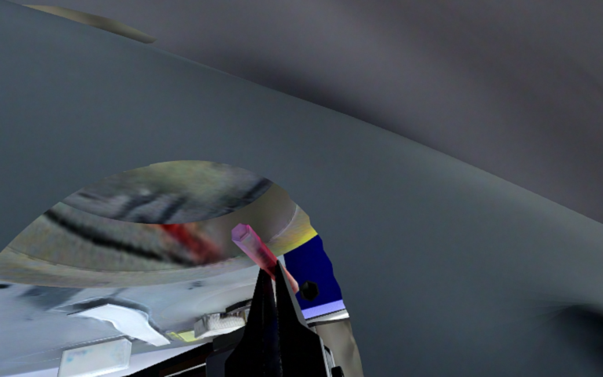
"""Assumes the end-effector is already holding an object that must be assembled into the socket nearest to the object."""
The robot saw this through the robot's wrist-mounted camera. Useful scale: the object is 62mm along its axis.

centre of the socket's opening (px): (309, 290)
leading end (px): (292, 288)
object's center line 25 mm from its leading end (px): (277, 271)
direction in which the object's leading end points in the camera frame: [0.25, 0.58, 0.77]
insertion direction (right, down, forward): [0.09, 0.50, 0.86]
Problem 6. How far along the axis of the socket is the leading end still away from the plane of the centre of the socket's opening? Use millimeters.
Can't tell exactly when looking along the axis: about 0 to 11 mm. A look from the side would help.
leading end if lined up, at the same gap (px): (308, 288)
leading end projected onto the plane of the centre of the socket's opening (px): (294, 290)
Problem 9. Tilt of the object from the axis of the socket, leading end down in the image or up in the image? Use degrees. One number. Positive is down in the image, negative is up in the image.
6
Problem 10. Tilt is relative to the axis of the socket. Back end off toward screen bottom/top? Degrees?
Toward screen top, 6°
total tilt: 11 deg
